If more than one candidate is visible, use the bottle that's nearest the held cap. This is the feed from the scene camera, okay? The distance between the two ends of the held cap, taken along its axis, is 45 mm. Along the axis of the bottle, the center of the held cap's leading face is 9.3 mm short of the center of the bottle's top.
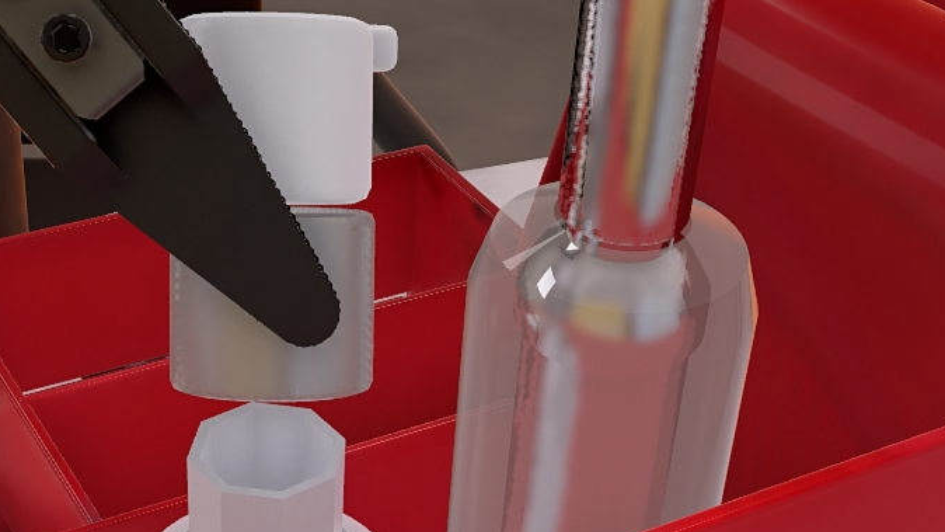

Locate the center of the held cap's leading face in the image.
(271, 388)
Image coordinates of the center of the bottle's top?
(267, 448)
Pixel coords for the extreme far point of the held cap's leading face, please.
(271, 375)
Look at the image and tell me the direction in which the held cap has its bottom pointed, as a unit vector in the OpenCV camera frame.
[-0.02, 0.99, 0.13]
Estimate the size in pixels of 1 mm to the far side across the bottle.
4.9
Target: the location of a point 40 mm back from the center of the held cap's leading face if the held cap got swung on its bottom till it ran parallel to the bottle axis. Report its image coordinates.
(273, 95)
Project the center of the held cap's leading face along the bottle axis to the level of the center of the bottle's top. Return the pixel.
(271, 447)
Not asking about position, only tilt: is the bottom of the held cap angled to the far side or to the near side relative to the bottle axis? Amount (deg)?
near side, 28 deg
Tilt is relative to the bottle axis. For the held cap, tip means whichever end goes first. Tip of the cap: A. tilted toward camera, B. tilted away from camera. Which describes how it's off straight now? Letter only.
A
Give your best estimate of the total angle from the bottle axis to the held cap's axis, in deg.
28 deg
